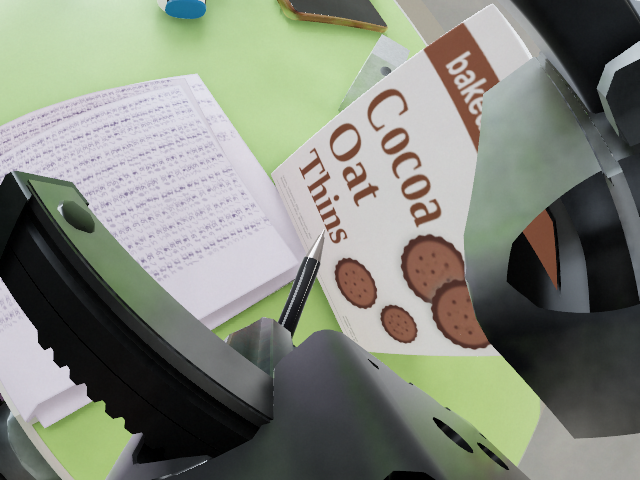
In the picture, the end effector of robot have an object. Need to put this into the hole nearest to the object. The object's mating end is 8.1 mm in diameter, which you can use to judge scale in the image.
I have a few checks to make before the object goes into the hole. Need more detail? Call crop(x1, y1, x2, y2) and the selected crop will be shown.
crop(190, 40, 500, 350)
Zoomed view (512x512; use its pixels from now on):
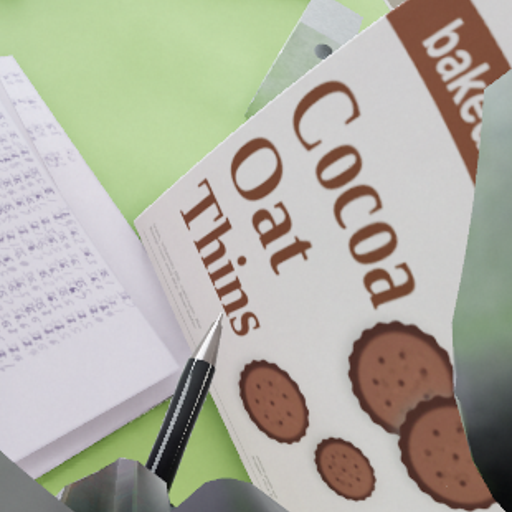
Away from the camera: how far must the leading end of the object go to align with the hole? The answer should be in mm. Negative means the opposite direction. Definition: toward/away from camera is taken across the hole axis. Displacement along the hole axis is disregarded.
9.4
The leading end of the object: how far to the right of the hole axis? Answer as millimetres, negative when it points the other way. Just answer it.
2.1
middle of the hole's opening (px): (323, 51)
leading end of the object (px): (222, 312)
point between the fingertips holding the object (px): (146, 500)
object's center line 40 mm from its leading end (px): (167, 451)
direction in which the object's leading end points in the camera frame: [0.34, -0.86, 0.39]
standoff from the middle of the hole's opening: 150.9 mm
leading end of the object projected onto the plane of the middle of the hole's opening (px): (334, 38)
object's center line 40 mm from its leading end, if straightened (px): (165, 450)
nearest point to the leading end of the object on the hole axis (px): (209, 322)
